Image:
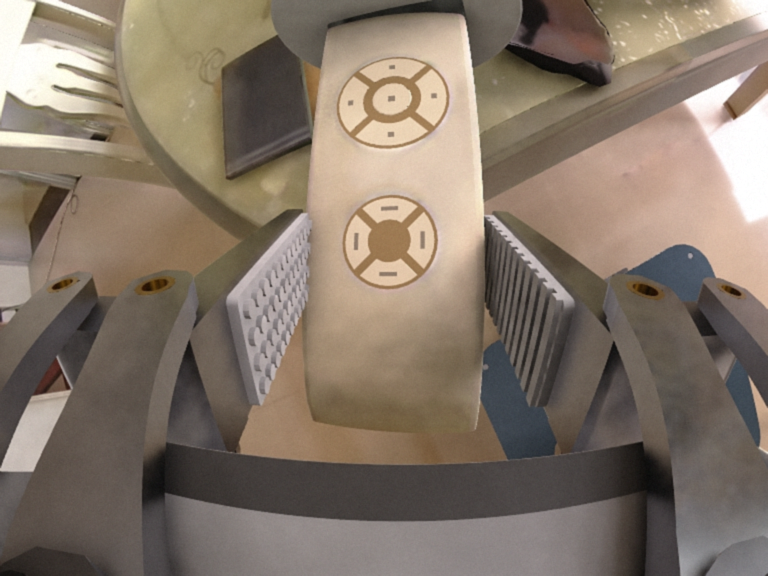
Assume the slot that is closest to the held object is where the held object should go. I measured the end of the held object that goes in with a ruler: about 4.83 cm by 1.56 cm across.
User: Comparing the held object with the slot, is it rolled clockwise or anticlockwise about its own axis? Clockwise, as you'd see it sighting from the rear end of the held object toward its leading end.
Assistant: Clockwise
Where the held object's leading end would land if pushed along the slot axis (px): (396, 21)
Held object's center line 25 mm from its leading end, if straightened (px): (398, 80)
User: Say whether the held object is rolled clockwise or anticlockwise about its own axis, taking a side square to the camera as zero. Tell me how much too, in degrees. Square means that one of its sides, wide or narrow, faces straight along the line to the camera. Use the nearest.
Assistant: 10° anticlockwise
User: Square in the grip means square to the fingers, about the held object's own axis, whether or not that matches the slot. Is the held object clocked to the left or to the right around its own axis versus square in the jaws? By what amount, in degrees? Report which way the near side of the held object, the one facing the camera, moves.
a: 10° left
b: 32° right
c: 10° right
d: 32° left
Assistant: a
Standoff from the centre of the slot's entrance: 2 mm
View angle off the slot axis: 48°
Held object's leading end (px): (396, 25)
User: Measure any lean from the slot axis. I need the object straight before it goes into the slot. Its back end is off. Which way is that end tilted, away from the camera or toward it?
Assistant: Toward the camera.
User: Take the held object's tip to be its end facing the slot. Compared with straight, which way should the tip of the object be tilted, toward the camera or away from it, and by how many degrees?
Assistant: Toward the camera, 2°
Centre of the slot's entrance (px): (397, 22)
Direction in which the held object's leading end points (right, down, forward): [0.01, -1.00, 0.06]
